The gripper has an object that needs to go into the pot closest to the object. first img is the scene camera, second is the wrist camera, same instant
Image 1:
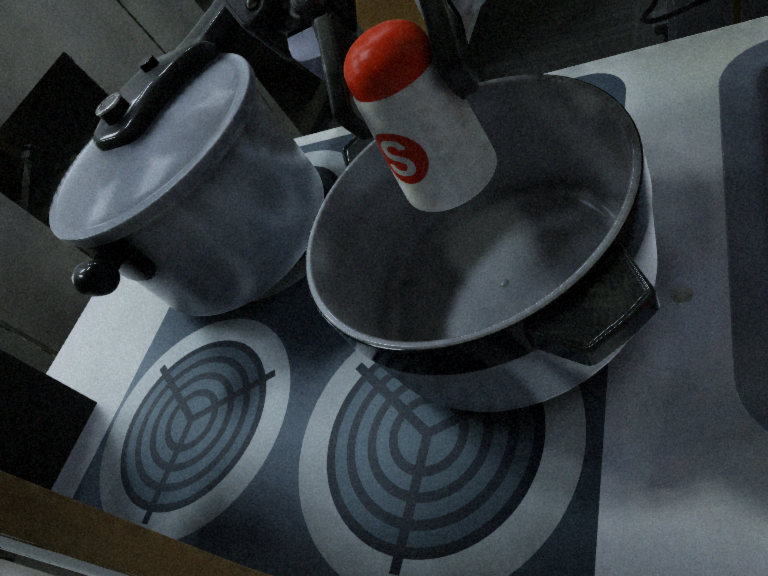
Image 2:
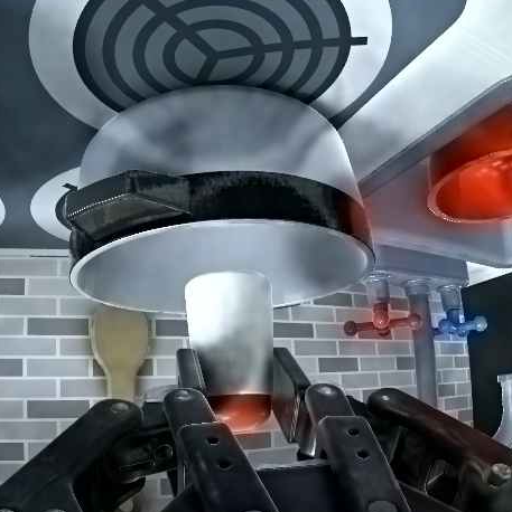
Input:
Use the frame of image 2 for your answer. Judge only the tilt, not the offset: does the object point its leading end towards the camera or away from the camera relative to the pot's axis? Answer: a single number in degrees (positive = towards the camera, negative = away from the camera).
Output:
-4

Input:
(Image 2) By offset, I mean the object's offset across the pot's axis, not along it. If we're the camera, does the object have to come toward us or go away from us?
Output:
away from us

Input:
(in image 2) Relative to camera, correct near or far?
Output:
Far
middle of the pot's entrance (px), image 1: [453, 195]
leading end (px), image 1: [452, 179]
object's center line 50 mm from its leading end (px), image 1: [385, 58]
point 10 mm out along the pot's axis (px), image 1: [441, 175]
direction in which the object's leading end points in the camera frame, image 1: [0.48, 0.61, 0.63]
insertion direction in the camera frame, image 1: [0.47, 0.56, 0.68]
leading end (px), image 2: [228, 283]
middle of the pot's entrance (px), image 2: [223, 282]
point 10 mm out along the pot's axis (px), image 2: [224, 305]
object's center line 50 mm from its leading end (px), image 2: [234, 410]
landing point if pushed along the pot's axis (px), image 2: [227, 278]
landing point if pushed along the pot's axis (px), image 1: [455, 183]

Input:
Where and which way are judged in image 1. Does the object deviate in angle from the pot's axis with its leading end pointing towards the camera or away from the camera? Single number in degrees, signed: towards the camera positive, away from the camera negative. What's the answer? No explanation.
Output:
4

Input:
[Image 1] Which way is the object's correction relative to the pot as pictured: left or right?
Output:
Left

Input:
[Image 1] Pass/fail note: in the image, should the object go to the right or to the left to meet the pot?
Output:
To the left
